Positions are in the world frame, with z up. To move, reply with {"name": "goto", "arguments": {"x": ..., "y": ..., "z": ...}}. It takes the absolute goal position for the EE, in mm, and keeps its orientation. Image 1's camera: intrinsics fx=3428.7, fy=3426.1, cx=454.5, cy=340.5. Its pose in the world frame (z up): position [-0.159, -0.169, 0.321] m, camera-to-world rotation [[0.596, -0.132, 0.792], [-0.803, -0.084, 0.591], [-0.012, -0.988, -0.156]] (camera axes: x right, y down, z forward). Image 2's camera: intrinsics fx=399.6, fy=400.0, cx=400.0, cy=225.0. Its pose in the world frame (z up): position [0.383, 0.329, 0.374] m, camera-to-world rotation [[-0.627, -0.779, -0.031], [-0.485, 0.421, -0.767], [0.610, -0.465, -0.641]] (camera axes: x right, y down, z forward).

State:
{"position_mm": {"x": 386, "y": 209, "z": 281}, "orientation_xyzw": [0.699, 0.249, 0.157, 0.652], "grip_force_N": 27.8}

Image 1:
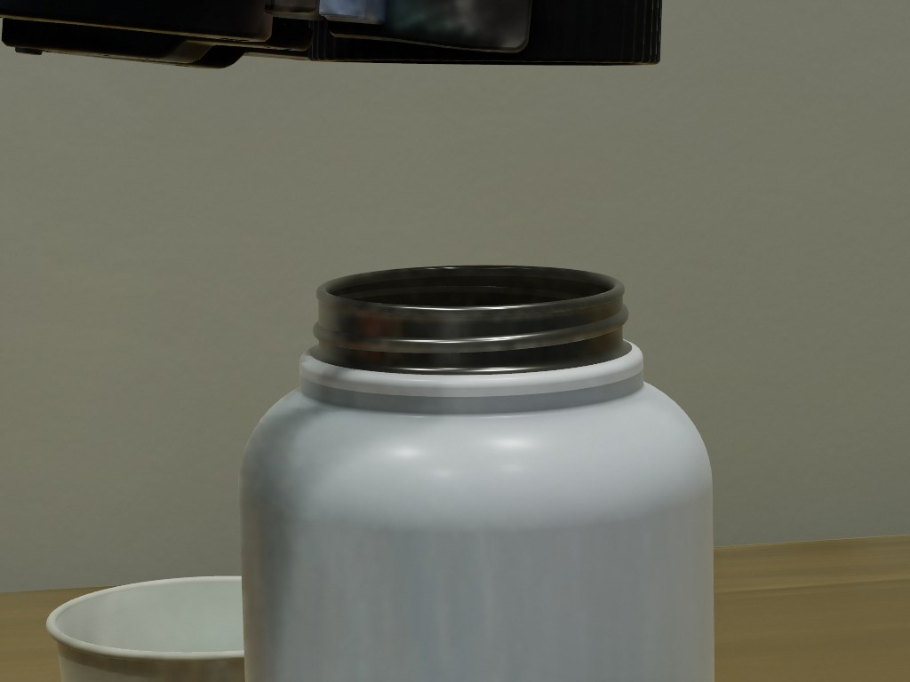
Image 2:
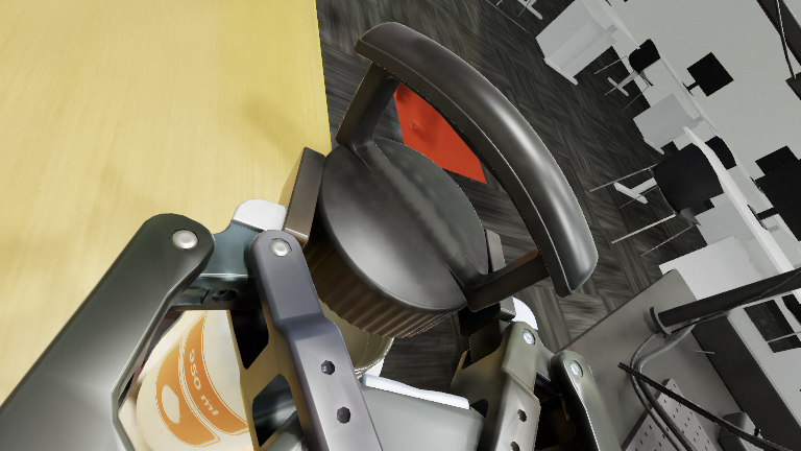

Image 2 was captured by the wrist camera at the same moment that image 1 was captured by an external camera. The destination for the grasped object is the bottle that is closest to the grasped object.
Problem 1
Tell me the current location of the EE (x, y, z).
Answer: {"x": 386, "y": 209, "z": 281}
